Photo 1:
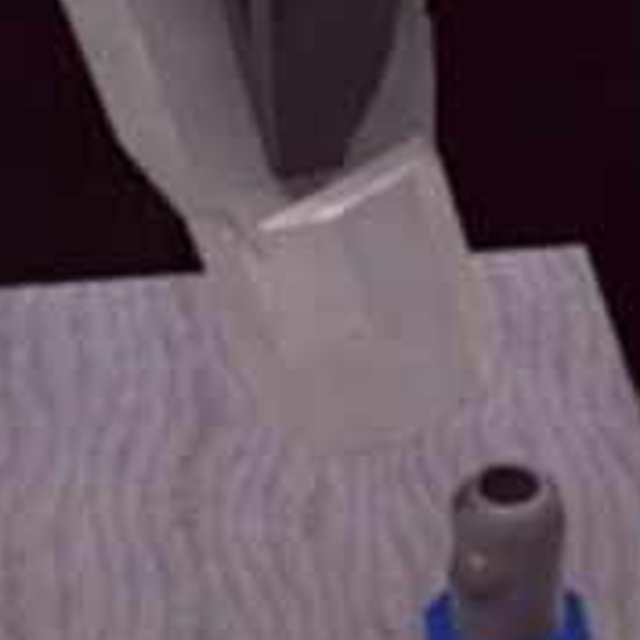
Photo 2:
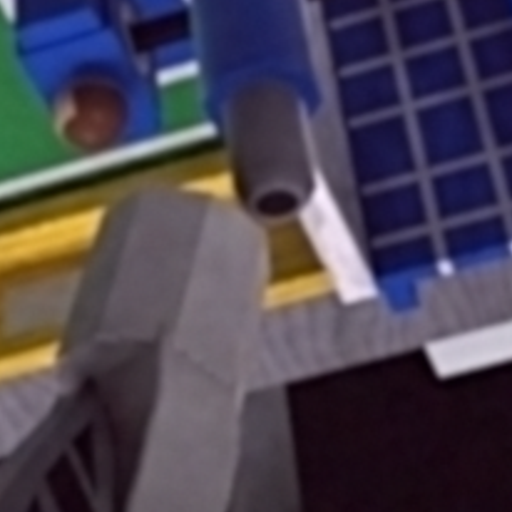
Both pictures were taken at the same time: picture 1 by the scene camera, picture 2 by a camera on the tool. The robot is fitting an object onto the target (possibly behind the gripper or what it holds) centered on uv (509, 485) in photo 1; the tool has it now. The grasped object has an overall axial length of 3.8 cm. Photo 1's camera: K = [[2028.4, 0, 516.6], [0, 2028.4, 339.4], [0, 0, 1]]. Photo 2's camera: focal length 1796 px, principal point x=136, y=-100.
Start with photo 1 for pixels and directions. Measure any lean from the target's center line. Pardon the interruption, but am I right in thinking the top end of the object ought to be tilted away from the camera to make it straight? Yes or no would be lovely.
No
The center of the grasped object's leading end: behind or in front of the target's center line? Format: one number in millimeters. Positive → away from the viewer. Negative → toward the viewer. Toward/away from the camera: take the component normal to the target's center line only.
4.2
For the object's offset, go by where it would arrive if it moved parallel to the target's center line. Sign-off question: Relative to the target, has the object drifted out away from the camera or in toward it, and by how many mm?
Out away from the camera, 4.2 mm
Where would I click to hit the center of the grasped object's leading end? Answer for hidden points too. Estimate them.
x=384, y=388
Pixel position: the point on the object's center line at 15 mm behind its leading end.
x=319, y=205
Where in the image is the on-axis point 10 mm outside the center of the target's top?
x=510, y=372
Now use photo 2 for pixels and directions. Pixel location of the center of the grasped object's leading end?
x=186, y=241
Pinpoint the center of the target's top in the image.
x=277, y=203
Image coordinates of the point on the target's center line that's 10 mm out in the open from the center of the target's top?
x=289, y=287
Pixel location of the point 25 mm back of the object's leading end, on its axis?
x=125, y=465
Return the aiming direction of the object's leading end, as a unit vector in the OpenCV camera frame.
[0.23, -0.63, 0.74]
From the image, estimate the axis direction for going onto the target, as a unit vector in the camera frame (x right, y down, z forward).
[-0.06, -0.67, 0.74]
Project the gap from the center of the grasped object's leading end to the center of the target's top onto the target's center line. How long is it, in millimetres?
5.6 mm
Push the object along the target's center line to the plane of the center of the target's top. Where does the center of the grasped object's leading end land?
x=182, y=195
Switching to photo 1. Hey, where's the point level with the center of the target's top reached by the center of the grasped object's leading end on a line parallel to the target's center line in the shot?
x=386, y=450
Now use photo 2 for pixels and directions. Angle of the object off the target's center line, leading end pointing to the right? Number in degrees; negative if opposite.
16
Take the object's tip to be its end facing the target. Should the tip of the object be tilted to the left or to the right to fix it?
The tip should be tilted to the left.
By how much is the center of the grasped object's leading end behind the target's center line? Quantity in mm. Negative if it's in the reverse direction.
-3.0
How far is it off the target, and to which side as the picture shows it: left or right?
9.3 mm to the left
